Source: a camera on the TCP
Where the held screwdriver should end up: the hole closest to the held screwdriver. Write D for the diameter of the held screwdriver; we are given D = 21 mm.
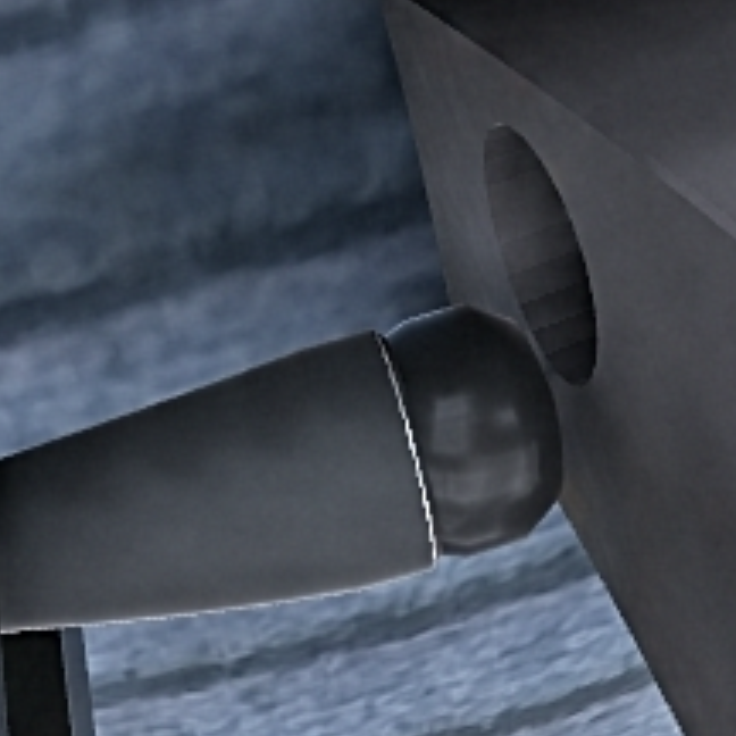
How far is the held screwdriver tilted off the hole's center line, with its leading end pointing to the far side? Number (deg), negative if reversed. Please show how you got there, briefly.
If it were straight, the held screwdriver would be seen about 75° from end-on
It's seen about 78° from end-on
Its tail end leans 78 - 75 = 3° to the far side, so its leading end points to the near side
Final answer: -3

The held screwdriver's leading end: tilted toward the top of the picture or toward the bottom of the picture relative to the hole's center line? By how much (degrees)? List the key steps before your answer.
Leading end at (549, 403)
30 mm back along its center line: (212, 500)
If it were straight, that would be at (214, 515)
The difference has a component of 13.7 px toward the top of the picture
At about 11.58 px/mm, that's 13.7 / 11.58 = 1.2 mm
Its tail end leans asin(1.2 / 30) = 2° that way, so its leading end points toward the bottom of the picture
Final answer: 2° down

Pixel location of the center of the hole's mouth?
(537, 256)

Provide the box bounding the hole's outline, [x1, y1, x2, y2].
[483, 123, 597, 387]

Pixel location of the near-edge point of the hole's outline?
(574, 229)

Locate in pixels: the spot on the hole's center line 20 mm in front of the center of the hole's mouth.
(323, 331)

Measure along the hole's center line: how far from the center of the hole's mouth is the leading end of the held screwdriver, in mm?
3.2 mm

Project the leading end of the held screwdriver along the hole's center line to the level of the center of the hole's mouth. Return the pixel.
(582, 390)

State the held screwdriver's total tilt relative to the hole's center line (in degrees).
4
